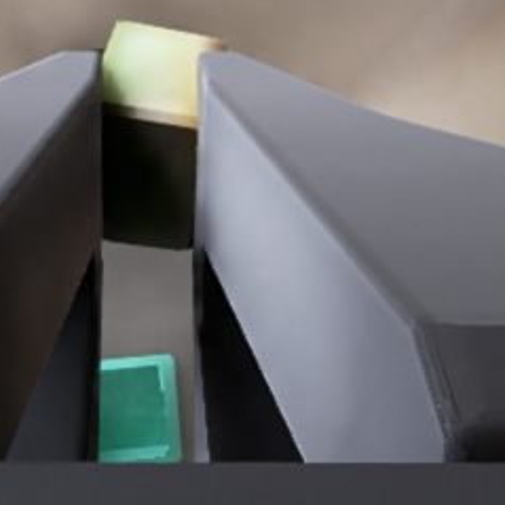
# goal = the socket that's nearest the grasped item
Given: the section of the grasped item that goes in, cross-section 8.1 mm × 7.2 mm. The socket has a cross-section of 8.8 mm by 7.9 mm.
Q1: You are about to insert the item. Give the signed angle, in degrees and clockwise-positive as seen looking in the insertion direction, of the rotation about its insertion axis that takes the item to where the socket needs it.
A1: -15°
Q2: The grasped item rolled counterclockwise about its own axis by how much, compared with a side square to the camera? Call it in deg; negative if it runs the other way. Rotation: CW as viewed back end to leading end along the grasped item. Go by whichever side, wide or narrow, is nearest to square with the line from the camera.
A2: -11
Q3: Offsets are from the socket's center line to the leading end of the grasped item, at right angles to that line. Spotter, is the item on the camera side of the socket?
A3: No
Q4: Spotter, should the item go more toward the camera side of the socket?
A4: Yes
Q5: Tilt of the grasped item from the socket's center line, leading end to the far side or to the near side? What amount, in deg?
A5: Far side, 11 degrees
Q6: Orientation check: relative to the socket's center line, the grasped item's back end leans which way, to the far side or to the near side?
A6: Near side
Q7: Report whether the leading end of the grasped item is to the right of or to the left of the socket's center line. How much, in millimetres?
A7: Right, 5 mm
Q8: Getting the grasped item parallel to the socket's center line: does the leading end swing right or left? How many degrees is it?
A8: Right, 5 degrees
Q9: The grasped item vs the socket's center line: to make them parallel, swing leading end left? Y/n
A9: No
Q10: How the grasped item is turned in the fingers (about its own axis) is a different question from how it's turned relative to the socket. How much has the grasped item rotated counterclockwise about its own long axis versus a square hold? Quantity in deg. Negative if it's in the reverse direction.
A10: -12
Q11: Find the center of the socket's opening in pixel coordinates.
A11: (105, 415)
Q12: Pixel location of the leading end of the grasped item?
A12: (156, 205)
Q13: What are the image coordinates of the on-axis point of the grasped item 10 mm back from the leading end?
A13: (158, 98)
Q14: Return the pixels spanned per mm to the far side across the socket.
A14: 10.7
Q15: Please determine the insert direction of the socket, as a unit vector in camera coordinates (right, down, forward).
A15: [0.09, 0.83, 0.56]
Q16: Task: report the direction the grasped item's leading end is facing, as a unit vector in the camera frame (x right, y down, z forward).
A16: [-0.02, 0.71, 0.70]
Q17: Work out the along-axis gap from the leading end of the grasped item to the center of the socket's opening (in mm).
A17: 12 mm
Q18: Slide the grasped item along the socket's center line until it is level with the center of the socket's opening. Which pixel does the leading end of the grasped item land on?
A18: (174, 347)
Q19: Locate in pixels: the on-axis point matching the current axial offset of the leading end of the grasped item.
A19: (83, 271)
